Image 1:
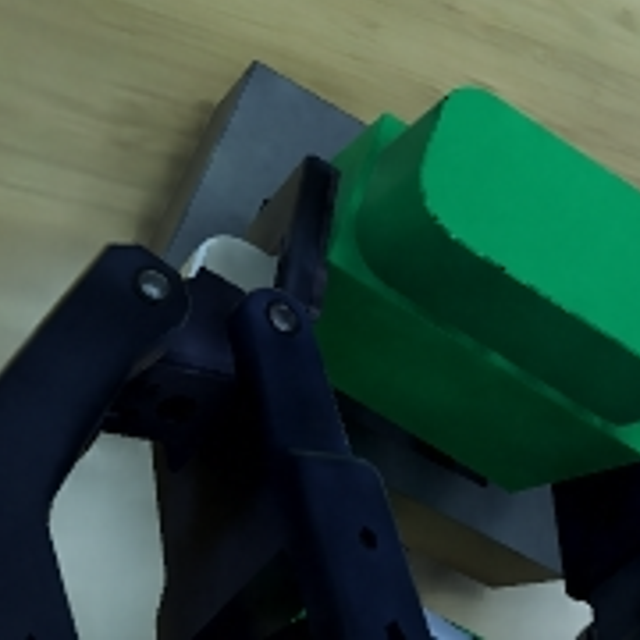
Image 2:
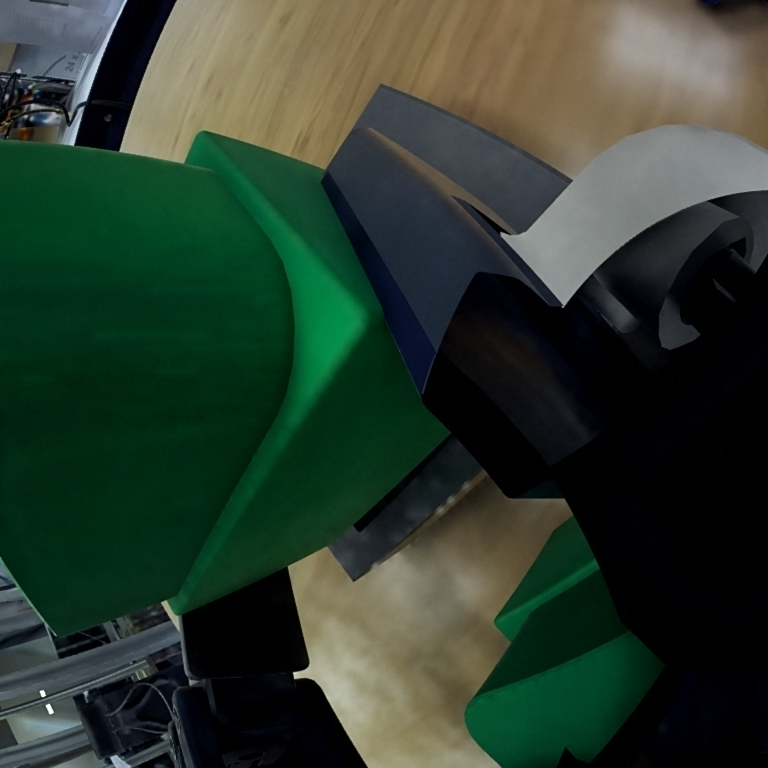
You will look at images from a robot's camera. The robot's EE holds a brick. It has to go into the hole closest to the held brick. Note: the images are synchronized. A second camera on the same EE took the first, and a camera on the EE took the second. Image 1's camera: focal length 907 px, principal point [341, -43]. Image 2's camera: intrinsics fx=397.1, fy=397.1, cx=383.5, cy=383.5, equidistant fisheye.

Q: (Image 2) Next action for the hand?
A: Roll the brick 3° counterclockwise, as seen from its tail end. Move the brick 0.8 mm up in the image and 2.1 mm away from the camera. Then guide it straight in.
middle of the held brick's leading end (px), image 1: [399, 335]
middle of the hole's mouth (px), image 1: [372, 337]
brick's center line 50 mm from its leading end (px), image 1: [558, 252]
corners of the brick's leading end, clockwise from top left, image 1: [295, 189], [540, 342], [513, 495], [234, 327]
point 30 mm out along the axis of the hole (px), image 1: [450, 294]
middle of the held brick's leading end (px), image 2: [362, 399]
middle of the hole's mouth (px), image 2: [386, 390]
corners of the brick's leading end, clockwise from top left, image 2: [409, 203], [549, 331], [329, 545], [260, 435]
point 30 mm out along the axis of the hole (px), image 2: [264, 413]
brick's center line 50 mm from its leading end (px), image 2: [61, 455]
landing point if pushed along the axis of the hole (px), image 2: [395, 392]
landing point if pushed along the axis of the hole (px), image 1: [375, 348]
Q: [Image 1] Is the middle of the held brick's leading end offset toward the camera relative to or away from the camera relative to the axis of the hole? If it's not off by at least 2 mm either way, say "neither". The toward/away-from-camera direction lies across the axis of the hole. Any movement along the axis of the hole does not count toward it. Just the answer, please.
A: neither
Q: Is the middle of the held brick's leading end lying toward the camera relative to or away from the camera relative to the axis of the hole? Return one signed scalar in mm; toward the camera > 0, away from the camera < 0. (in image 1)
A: 0.5
